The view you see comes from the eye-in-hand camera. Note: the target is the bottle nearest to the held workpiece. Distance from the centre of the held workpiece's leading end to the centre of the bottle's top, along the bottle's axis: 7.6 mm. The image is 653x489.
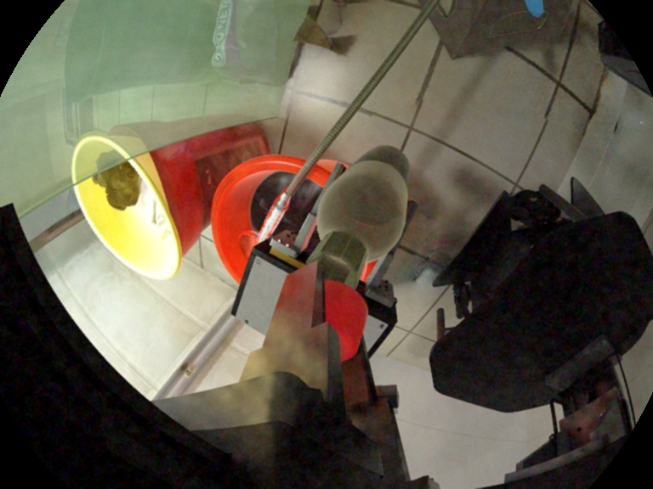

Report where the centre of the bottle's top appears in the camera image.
x=331, y=275

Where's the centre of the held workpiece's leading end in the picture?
x=335, y=303

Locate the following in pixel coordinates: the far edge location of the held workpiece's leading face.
x=326, y=321

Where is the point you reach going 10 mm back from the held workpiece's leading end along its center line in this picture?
x=328, y=319

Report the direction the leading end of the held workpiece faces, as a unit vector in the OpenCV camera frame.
[0.32, -0.51, 0.80]

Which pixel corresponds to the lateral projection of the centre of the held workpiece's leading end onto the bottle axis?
x=325, y=285

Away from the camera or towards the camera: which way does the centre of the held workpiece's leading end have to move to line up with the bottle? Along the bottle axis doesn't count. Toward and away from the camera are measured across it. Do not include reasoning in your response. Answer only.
towards

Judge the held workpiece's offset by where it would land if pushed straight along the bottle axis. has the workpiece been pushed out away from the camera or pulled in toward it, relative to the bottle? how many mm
pushed out away from the camera, 8.3 mm

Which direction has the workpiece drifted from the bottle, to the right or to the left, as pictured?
It has drifted to the right.

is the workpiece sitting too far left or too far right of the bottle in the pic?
too far right

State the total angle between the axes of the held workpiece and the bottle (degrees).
0.9°
